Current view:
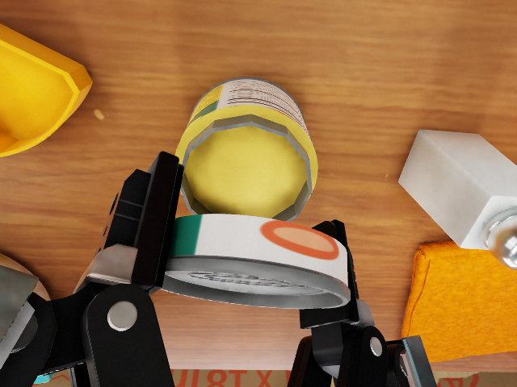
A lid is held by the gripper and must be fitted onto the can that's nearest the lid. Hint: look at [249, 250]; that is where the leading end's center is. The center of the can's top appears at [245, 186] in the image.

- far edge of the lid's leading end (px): [252, 270]
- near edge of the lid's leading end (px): [244, 215]
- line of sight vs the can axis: 33°
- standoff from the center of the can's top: 33 mm
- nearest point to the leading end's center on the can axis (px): [243, 240]
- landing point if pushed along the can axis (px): [250, 195]

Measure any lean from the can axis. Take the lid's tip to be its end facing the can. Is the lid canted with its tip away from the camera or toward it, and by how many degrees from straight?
Tip toward the camera, 30°

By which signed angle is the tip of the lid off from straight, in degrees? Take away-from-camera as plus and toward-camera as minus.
-30°

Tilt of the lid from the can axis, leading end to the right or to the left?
right

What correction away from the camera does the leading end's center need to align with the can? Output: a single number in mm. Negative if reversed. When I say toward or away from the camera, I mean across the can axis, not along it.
-5

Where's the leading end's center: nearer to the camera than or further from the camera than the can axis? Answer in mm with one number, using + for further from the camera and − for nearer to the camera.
5
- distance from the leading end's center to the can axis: 5 mm
